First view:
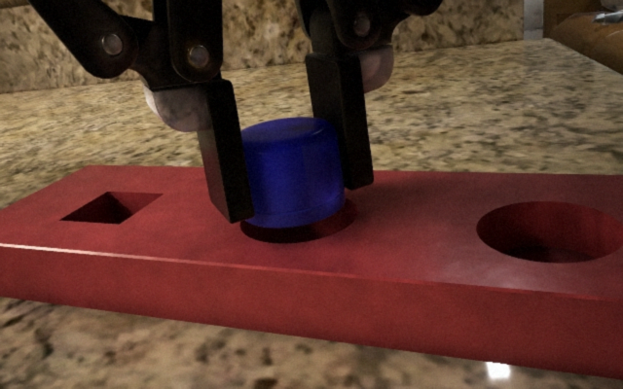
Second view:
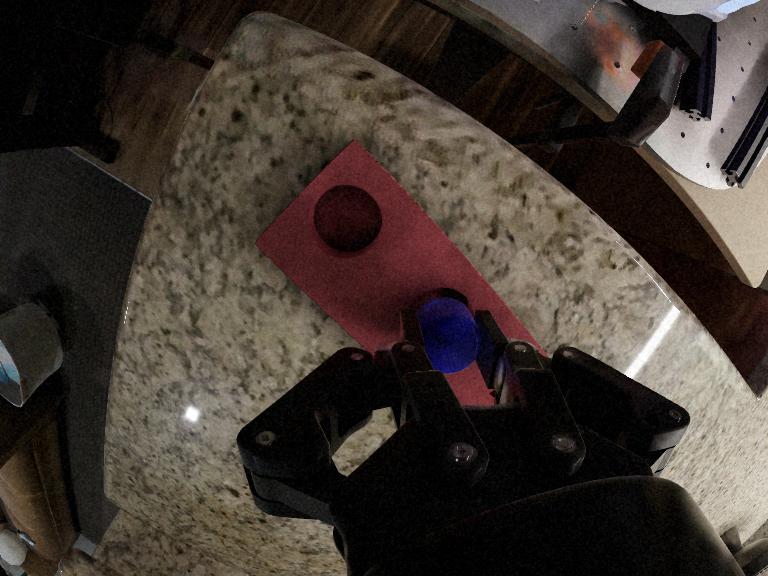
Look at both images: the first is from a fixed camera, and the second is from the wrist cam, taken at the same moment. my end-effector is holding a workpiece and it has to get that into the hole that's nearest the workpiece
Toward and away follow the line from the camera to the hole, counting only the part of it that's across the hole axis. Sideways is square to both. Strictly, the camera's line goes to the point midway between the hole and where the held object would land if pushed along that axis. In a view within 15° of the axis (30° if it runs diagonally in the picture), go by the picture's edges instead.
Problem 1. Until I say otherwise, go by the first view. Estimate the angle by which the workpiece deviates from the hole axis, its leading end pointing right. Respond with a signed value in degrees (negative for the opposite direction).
1

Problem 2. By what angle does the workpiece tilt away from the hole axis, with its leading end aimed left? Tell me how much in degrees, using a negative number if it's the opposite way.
-1

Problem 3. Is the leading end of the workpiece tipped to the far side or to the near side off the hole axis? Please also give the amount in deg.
0°

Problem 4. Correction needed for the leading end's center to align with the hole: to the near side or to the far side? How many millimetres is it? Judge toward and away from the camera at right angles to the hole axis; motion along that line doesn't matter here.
1.4 mm to the near side

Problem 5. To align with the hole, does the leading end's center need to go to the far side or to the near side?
Near side
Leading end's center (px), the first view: (293, 205)
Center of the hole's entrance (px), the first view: (298, 216)
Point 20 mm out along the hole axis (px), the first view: (290, 151)
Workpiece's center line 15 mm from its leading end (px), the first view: (285, 157)
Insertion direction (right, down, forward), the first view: [0.12, 0.92, 0.37]
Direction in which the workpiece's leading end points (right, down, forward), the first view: [0.13, 0.92, 0.37]
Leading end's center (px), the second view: (442, 325)
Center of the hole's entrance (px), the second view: (440, 320)
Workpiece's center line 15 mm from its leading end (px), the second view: (447, 339)
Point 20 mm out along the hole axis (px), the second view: (446, 338)
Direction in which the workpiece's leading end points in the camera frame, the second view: [-0.01, -0.33, 0.94]
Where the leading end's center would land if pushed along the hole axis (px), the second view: (441, 323)
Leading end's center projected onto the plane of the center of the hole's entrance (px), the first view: (294, 214)
